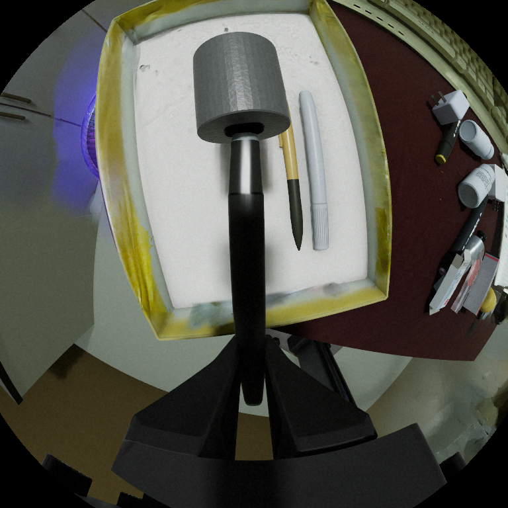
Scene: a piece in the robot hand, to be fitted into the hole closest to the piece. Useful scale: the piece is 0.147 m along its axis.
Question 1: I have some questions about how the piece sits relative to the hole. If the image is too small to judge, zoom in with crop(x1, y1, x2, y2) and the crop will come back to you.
crop(110, 80, 320, 290)
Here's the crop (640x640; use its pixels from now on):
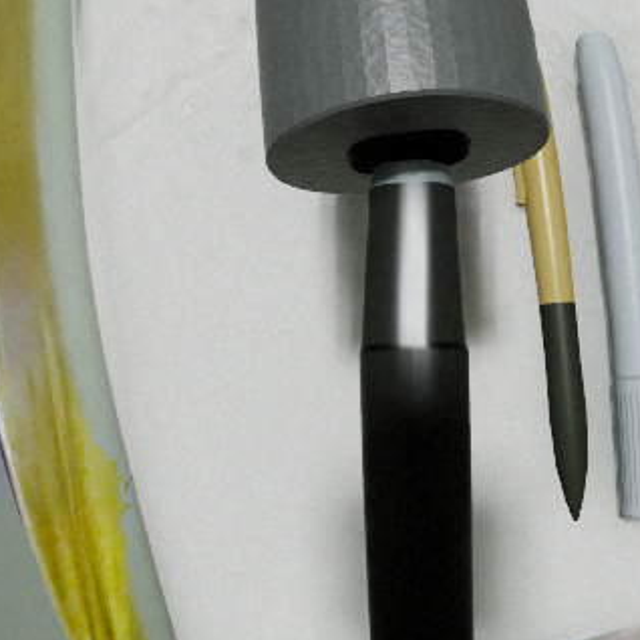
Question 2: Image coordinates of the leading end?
[411, 172]
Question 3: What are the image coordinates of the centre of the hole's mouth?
[409, 153]
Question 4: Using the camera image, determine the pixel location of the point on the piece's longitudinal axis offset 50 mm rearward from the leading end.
[420, 527]
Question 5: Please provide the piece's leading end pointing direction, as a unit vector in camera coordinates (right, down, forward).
[-0.02, -0.97, -0.23]
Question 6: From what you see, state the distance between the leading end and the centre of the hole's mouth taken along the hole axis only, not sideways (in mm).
2.3 mm
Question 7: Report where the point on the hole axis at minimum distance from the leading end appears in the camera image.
[411, 168]
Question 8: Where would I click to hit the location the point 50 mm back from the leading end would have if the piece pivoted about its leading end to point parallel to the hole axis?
[454, 523]
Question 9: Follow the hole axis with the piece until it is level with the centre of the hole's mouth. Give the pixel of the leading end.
[409, 157]
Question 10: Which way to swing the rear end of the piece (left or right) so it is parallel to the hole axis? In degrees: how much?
right, 6°
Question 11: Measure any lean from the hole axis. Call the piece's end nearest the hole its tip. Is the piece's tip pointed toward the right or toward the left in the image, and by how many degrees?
Toward the right, 6°
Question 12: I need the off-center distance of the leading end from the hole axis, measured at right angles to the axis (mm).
1.6 mm
